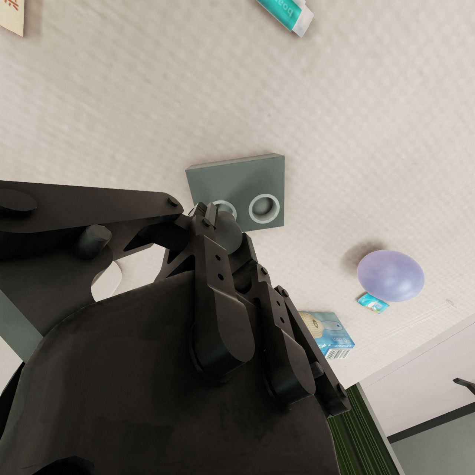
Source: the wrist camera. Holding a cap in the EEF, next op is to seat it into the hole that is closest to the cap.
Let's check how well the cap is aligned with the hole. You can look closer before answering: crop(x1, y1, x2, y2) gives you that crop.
crop(170, 170, 270, 270)
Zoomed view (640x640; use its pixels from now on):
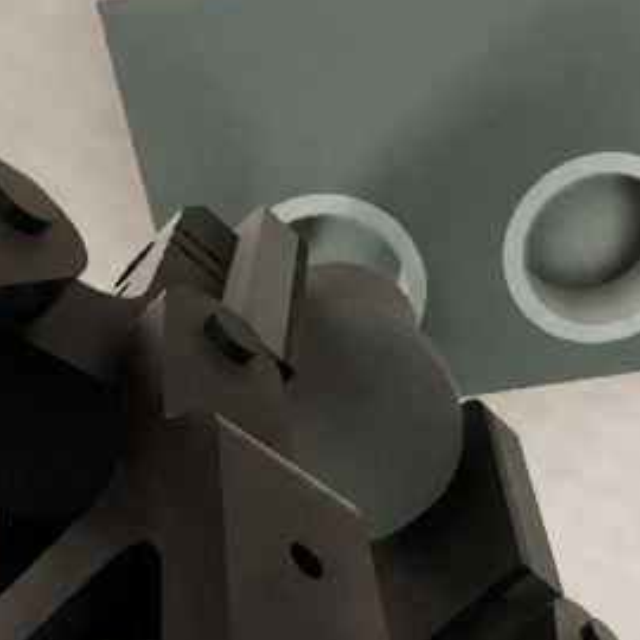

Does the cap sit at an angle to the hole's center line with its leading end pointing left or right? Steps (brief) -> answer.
Leading end at (339, 331)
20 mm back along its center line: (331, 407)
If it were straight, that would be at (340, 401)
The difference has a component of 8.7 px left
At about 8.56 px/mm, that's 8.7 / 8.56 = 1.0 mm
Its rear end leans asin(1.0 / 20) = 3° that way, so its leading end points right
Answer: Right

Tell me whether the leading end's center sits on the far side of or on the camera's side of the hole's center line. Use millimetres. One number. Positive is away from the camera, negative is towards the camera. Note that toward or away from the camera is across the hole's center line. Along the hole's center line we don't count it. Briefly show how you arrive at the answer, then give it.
Leading end at (339, 331), hole at (326, 291)
Gap along the axis ≈ 18.0 mm
Pushed straight in, it lands at (339, 281)
Its miss has a component of 10.2 px towards the camera
Scale that way ≈ 6.38 px/mm
Offset = 10.2 / 6.38 = 1.6 mm
Answer: -1.6

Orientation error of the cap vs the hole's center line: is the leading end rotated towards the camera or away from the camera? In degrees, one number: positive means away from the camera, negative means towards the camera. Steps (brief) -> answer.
Leading end at (339, 331)
20 mm back along its center line: (331, 407)
If it were straight, that would be at (340, 401)
The difference has a component of 6.3 px away from the camera
At about 7.56 px/mm, that's 6.3 / 7.56 = 0.8 mm
Its rear end leans asin(0.8 / 20) = 2° that way, so its leading end points towards the camera
Answer: -2

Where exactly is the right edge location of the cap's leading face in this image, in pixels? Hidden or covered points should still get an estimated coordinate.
(419, 334)

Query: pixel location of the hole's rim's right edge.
(407, 293)

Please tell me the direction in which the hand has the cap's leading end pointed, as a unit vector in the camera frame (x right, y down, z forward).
[-0.02, -0.52, 0.85]

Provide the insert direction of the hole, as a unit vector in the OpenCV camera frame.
[-0.07, -0.48, 0.87]
